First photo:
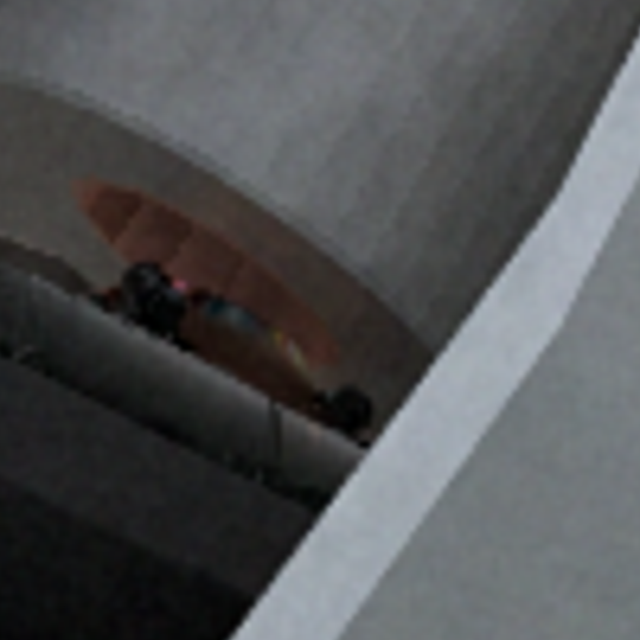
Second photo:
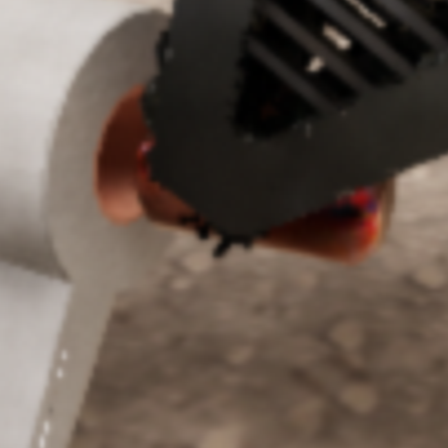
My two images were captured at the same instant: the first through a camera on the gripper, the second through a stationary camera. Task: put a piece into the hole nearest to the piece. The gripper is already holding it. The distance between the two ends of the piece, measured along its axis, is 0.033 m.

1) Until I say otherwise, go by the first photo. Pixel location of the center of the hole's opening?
[204, 274]
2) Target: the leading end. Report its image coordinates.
[219, 316]
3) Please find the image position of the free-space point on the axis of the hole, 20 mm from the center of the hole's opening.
[18, 566]
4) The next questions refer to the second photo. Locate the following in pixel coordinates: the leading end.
[152, 167]
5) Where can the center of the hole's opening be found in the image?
[135, 155]
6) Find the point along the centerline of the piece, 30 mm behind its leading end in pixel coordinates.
[363, 209]
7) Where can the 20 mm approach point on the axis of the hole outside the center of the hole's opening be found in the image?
[267, 188]
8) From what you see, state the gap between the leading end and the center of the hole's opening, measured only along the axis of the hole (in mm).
1 mm
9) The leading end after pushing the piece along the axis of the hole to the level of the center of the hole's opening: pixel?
[146, 166]
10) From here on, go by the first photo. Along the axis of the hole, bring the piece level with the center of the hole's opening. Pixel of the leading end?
[227, 304]
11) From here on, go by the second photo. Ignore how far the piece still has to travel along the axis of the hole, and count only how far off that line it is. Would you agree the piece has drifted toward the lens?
No
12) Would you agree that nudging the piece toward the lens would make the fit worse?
No
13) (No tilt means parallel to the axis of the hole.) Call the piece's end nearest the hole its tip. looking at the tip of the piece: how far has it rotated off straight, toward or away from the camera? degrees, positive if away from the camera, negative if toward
-8°
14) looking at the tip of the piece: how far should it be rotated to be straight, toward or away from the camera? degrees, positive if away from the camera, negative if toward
+8°
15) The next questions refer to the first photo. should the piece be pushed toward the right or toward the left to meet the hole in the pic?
toward the left
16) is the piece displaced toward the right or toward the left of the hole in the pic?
toward the right
